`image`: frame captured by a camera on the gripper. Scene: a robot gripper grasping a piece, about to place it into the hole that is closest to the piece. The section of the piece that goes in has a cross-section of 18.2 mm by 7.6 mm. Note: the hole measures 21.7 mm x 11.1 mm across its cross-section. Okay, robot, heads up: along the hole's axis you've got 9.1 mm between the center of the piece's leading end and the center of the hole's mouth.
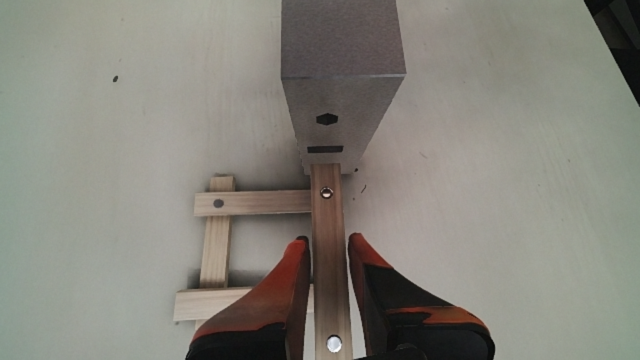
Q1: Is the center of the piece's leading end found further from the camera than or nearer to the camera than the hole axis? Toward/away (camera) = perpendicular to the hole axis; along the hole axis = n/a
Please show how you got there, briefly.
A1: Leading end at (325, 165), hole at (325, 149)
Gap along the axis ≈ 9.1 mm
Pushed straight in, it lands at (324, 151)
Its miss has a component of 2.0 px further from the camera
Scale that way ≈ 0.6 px/mm
Offset = 2.0 / 0.6 = 3.3 mm
=> further

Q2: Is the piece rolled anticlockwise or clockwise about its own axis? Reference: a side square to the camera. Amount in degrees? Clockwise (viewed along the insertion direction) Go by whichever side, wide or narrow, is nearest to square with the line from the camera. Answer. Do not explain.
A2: clockwise, 2 deg

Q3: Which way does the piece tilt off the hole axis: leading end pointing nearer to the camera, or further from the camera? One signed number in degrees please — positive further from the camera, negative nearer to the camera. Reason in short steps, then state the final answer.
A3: If it were straight, the piece would be seen about 72° from end-on
It's seen about 71° from end-on
Its back end leans 72 - 71 = 1° nearer to the camera, so its leading end points further from the camera
=> 1

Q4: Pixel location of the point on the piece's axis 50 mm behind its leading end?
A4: (329, 250)

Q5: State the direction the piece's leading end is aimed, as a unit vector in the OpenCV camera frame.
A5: [-0.04, -0.96, 0.27]

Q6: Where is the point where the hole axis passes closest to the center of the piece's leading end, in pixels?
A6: (325, 163)
